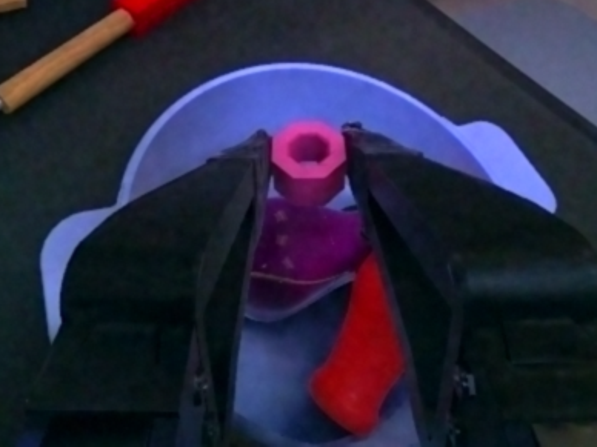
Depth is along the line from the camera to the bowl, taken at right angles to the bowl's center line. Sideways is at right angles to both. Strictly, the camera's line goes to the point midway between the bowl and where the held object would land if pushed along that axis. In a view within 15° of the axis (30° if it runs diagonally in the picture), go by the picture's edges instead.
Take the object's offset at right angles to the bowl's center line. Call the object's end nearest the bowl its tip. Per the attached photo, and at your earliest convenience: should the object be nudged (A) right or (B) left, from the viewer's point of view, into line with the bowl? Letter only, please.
A

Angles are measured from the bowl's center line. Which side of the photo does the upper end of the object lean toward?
The left.

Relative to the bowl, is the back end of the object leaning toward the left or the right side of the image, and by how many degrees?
Toward the left side, 15 degrees

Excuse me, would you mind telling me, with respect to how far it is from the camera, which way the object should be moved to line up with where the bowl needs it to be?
Nearer the camera

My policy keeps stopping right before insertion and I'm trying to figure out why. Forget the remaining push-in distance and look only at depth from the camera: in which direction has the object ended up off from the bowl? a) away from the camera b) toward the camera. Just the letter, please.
a
